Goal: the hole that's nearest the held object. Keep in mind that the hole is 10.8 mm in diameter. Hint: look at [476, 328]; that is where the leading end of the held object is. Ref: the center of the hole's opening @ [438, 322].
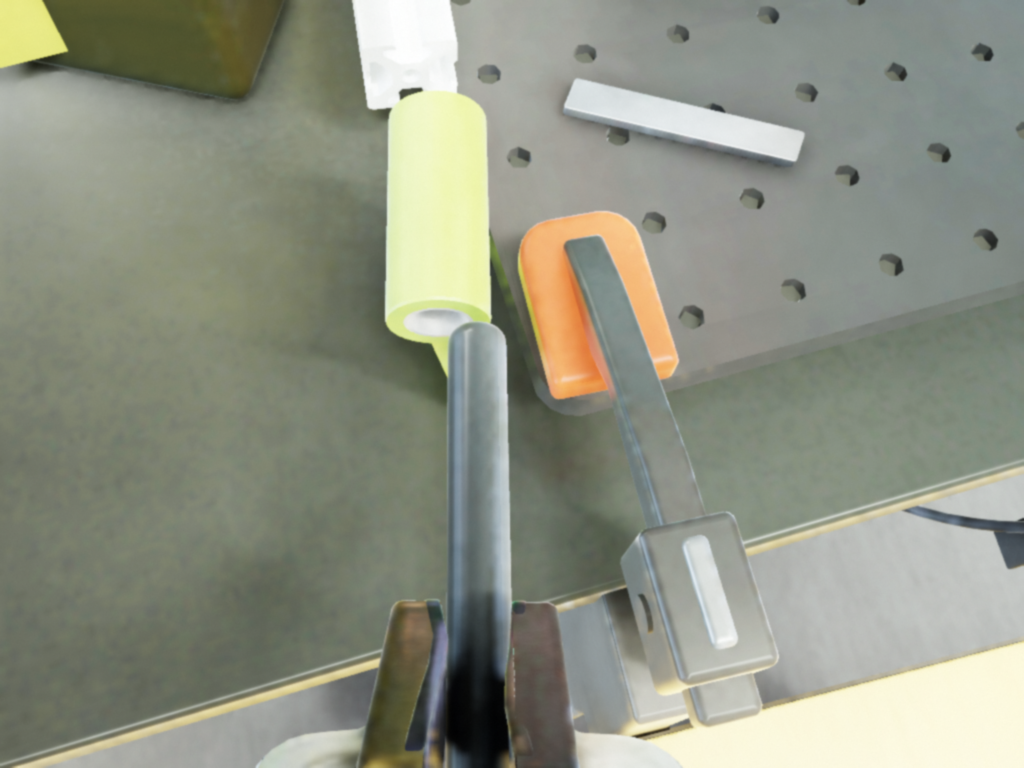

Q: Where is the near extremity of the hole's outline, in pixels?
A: [437, 309]
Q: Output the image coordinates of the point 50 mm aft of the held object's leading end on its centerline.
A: [478, 622]
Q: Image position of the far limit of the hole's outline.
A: [439, 335]
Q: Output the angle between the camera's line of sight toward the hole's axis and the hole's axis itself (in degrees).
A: 65 deg
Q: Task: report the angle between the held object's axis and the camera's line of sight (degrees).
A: 64 deg
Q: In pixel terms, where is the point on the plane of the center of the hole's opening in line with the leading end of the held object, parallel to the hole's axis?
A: [476, 313]
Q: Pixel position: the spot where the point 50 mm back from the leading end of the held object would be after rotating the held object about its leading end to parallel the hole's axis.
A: [482, 624]
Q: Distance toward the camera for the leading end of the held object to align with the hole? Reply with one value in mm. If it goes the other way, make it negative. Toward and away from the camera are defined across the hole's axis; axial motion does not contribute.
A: -3.6
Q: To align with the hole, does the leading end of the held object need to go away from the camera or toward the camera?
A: Away
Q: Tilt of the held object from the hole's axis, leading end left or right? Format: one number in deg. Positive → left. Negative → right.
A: -1
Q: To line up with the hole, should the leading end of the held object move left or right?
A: Left
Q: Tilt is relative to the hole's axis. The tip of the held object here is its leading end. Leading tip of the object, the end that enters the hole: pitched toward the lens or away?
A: Away
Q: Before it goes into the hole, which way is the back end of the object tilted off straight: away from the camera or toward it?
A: The back end is tilted 2° toward the camera.
